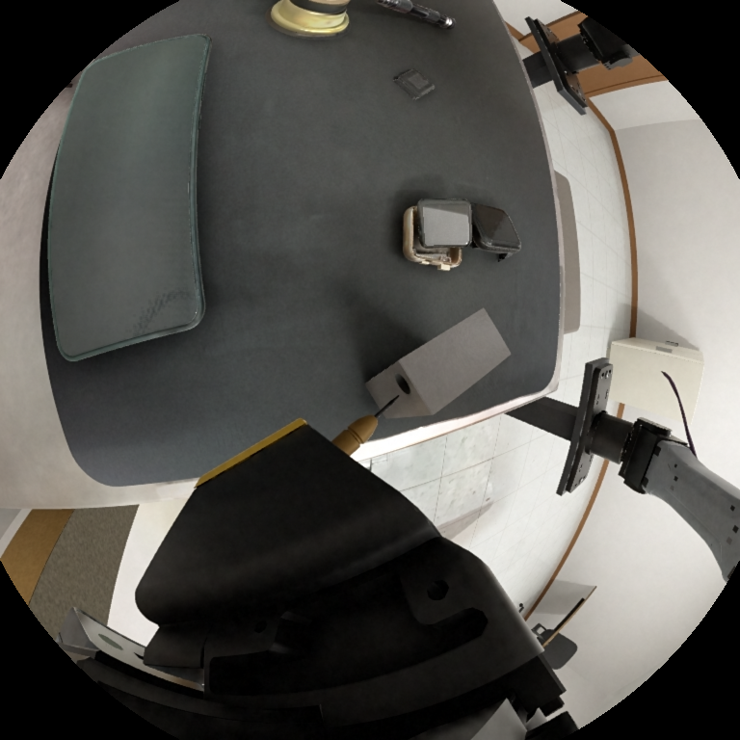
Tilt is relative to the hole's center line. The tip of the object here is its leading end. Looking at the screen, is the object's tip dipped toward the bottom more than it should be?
No
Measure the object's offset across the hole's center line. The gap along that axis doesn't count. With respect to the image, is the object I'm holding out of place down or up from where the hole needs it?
down
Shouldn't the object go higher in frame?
Yes
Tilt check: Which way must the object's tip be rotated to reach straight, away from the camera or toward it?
The tip must be rotated 5° toward the camera.
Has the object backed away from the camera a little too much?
Yes
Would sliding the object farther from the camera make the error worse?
Yes
